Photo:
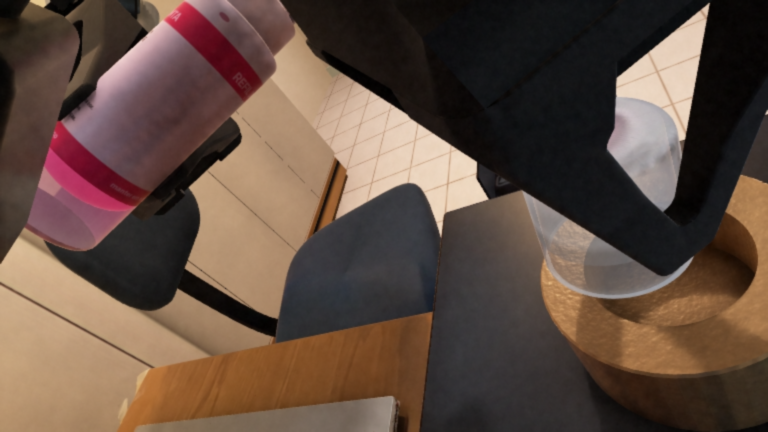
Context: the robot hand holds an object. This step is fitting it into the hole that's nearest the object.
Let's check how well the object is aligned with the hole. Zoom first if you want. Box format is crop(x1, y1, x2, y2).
crop(378, 42, 768, 432)
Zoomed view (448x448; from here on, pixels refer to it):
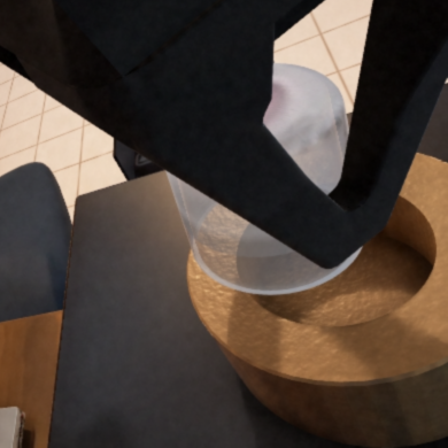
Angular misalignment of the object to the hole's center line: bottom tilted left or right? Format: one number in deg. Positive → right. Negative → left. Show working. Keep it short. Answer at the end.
Bottom at (272, 232)
10 mm back along its center line: (264, 200)
If it were straight, that would be at (259, 204)
The difference has a component of 6.0 px right
At about 5.07 px/mm, that's 6.0 / 5.07 = 1.2 mm
Its top leans asin(1.2 / 10) = 7° that way, so its bottom points left
=> -7
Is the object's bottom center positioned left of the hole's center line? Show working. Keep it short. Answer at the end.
Bottom at (272, 232), hole at (326, 248)
Gap along the axis ≈ 10.0 mm
Pushed straight in, it lands at (283, 257)
Its miss has a component of 42.8 px left
Scale that way ≈ 4.8 px/mm
Offset = 42.8 / 4.8 = 8.9 mm
=> yes
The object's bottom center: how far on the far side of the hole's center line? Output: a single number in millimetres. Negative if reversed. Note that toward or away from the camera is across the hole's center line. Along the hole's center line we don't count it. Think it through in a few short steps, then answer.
Bottom at (272, 232), hole at (326, 248)
Gap along the axis ≈ 10.0 mm
Pushed straight in, it lands at (283, 257)
Its miss has a component of 3.6 px farther from the camera
Scale that way ≈ 3.58 px/mm
Offset = 3.6 / 3.58 = 1.0 mm
=> 1.0
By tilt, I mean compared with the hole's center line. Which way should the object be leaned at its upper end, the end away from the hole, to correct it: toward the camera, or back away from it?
Toward the camera
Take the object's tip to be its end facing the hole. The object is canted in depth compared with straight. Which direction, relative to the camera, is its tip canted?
Toward the camera
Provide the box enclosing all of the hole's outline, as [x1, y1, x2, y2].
[236, 182, 436, 326]
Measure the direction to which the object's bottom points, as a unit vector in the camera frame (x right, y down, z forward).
[0.44, 0.70, 0.56]
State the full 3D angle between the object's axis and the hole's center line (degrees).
8°
